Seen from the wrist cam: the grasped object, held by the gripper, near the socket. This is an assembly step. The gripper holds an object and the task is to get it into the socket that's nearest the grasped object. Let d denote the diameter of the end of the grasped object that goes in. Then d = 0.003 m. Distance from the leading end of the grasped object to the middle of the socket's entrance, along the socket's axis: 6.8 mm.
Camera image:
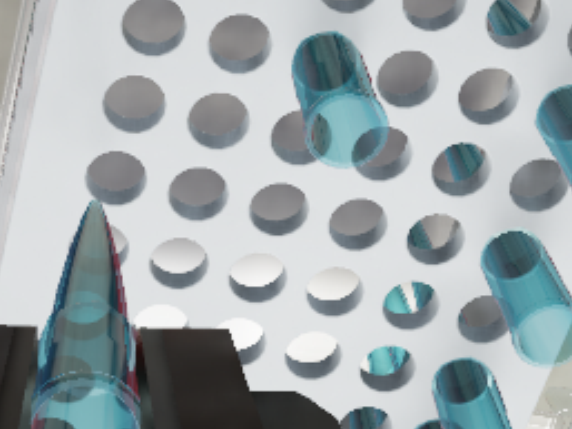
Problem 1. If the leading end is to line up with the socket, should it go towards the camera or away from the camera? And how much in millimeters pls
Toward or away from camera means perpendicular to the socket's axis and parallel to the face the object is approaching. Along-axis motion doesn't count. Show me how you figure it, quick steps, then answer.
Leading end at [95, 204], socket at [116, 178]
Gap along the axis ≈ 6.8 mm
Pushed straight in, it lands at [96, 177]
Its miss has a component of 0.2 px towards the camera
Scale that way ≈ 7.04 px/mm
Offset = 0.2 / 7.04 = 0.0 mm
So: 0.0 mm
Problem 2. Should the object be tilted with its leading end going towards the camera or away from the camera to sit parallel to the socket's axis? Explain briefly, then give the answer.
If it were straight, the object would be seen about 30° from end-on
It's seen about 13° from end-on
Its rear end leans 30 - 13 = 17° towards the camera, so its leading end points away from the camera
So: Towards
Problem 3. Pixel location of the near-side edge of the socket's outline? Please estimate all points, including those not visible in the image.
[117, 151]
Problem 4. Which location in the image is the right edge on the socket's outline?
[146, 179]
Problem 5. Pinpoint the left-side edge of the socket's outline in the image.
[85, 177]
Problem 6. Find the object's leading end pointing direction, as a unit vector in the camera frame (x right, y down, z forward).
[-0.08, -0.19, 0.98]
